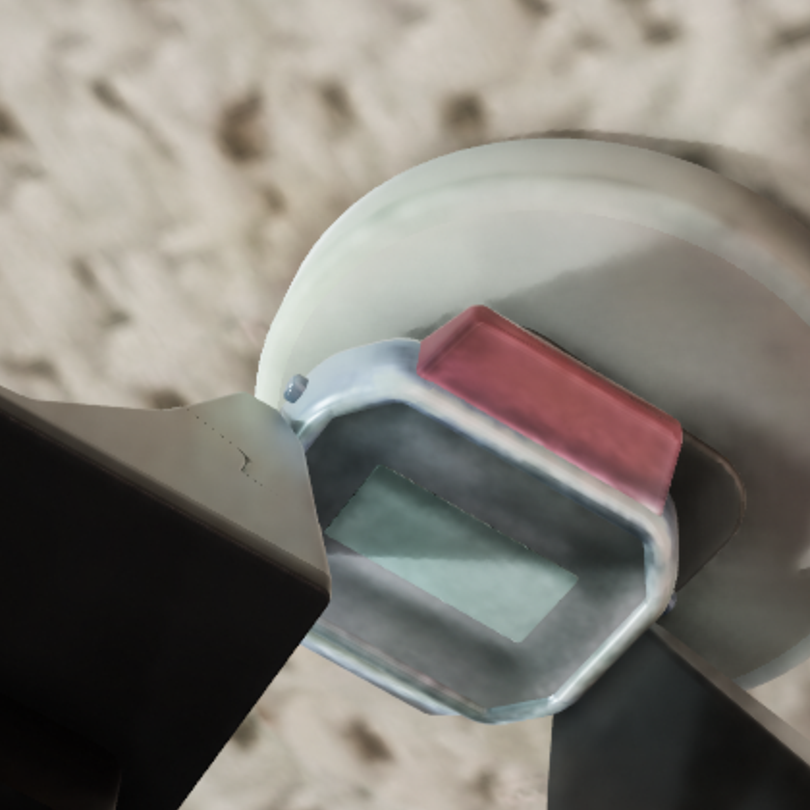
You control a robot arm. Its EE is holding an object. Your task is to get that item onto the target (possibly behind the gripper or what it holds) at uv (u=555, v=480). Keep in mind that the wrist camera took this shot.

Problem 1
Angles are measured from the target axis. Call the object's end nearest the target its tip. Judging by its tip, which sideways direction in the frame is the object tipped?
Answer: Left
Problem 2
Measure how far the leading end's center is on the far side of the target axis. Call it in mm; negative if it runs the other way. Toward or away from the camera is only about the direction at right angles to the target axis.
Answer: 2.2
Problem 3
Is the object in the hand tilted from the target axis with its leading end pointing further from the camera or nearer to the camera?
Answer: Further
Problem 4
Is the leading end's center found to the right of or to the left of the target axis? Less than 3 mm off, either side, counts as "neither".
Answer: Left
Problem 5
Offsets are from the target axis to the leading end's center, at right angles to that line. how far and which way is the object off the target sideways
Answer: 7.5 mm left
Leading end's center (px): [453, 509]
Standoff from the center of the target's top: 5.2 mm
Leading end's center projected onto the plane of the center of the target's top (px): [465, 473]
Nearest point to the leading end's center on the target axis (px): [544, 518]
